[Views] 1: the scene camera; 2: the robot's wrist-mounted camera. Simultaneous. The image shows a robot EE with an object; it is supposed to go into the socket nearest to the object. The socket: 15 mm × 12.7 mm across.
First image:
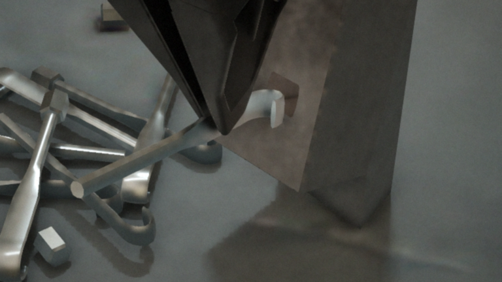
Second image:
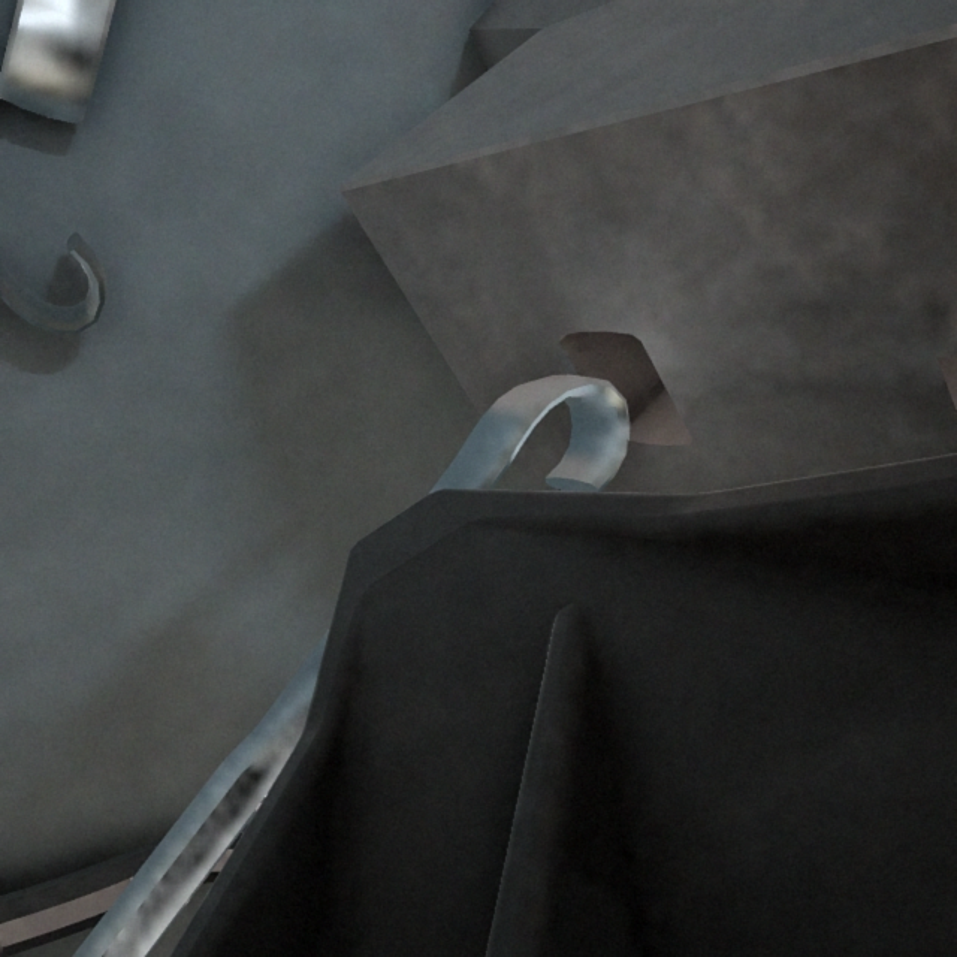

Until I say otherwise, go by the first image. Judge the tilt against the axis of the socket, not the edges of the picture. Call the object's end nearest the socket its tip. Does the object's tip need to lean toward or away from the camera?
It needs to lean toward the camera.
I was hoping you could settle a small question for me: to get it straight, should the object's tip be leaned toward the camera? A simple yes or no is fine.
Yes
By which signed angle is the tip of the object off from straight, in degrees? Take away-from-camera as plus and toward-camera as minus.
+7.3°
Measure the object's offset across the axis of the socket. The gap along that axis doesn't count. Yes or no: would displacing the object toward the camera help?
Yes
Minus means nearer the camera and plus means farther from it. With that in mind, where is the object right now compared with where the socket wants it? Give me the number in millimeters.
+2 mm
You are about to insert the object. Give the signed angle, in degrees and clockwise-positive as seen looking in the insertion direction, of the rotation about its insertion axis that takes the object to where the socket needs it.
+7.0°
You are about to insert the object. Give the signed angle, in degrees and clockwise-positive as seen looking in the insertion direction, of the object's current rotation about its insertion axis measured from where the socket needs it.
-7.0°
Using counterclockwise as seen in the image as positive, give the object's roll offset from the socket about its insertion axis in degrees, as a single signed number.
7.0
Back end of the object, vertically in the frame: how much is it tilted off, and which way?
8.6°, down
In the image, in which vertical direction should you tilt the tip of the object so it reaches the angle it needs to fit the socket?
Down
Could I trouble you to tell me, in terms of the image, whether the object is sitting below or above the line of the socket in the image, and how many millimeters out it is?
Below, 3 mm
